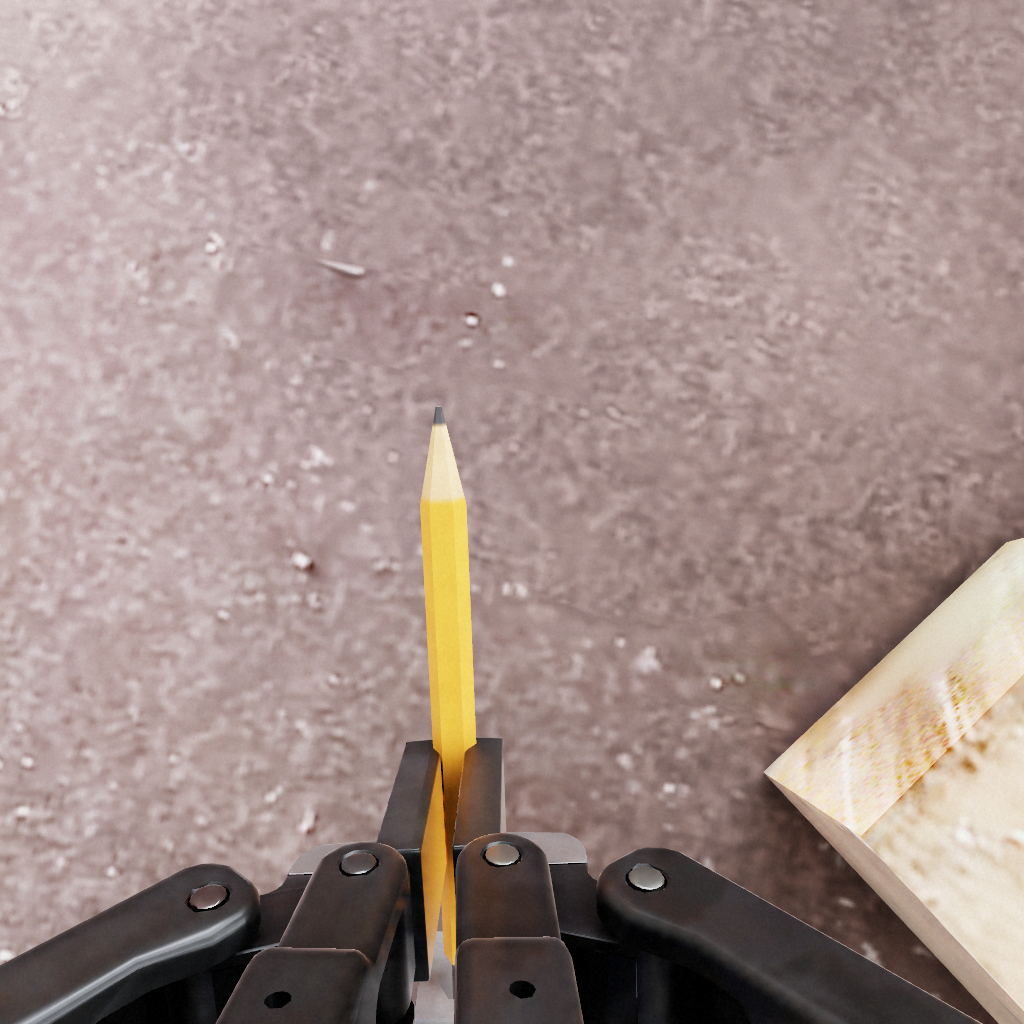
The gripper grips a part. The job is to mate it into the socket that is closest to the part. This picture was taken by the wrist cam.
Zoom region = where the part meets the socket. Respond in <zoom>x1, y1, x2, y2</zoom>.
<zoom>410, 920, 510, 1020</zoom>
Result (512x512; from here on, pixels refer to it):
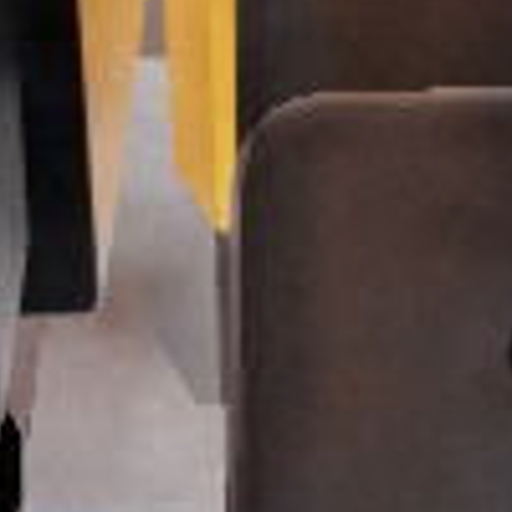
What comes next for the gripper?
It's lined up and straight, so slide it straight in.
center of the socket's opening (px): x=272, y=310
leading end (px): x=278, y=163
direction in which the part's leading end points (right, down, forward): [0.03, 0.98, 0.21]
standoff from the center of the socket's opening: 6 mm
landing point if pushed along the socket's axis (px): x=282, y=304
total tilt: 2.0°
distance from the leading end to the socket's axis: 0 mm
